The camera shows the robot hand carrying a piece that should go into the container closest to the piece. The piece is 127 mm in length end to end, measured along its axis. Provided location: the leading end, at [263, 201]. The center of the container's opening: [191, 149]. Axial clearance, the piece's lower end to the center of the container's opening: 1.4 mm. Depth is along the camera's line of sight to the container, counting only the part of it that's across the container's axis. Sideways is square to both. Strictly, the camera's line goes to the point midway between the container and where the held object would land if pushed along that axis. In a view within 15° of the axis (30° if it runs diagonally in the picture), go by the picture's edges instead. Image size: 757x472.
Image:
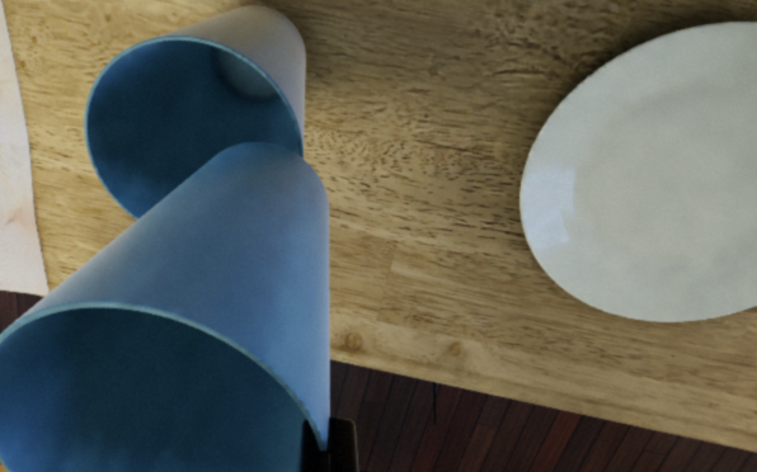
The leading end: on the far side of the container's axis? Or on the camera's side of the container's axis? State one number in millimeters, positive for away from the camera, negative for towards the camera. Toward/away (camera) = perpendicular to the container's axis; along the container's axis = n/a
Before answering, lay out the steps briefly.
Leading end at [263, 201], container at [191, 149]
Gap along the axis ≈ 1.4 mm
Pushed straight in, it lands at [264, 200]
Its miss has a component of 9.3 px away from the camera
Scale that way ≈ 2.19 px/mm
Offset = 9.3 / 2.19 = 4.2 mm
Final answer: +4.2
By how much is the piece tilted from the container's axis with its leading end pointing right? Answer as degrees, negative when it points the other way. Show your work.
Leading end at [263, 201]
50 mm back along its center line: [230, 271]
If it were straight, that would be at [233, 272]
The difference has a component of 3.0 px left
At about 2.99 px/mm, that's 3.0 / 2.99 = 1.0 mm
Its tail end leans asin(1.0 / 50) = 1° that way, so its leading end points right
Final answer: +1
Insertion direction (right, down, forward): [0.16, -0.51, 0.84]
